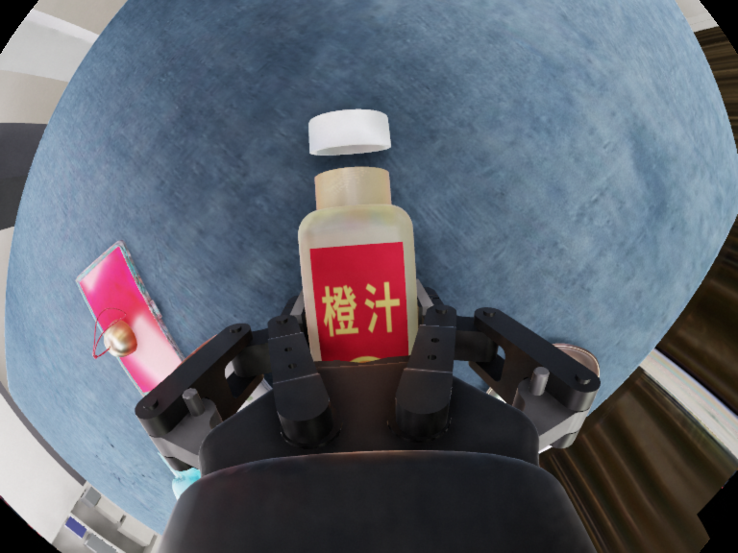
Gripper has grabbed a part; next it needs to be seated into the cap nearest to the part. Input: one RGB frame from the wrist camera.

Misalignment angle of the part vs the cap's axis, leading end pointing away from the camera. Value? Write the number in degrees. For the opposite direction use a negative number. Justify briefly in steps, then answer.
If it were straight, the part would be seen about 88° from end-on
It's seen about 77° from end-on
Its back end leans 88 - 77 = 11° closer to the camera, so its leading end points farther from the camera
Final answer: 11
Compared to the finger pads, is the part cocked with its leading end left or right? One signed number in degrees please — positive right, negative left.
-1
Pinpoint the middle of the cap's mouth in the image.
(350, 149)
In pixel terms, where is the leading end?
(351, 176)
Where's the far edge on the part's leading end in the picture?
(352, 183)
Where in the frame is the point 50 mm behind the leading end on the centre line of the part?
(359, 281)
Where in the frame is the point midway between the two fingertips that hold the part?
(362, 302)
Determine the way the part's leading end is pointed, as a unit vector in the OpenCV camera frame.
[-0.07, -0.99, -0.12]
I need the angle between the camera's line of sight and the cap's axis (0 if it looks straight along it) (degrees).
83°
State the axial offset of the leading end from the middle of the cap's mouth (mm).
13.3 mm
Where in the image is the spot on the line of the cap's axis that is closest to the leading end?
(352, 176)
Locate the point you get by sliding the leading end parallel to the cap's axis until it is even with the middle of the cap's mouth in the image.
(349, 148)
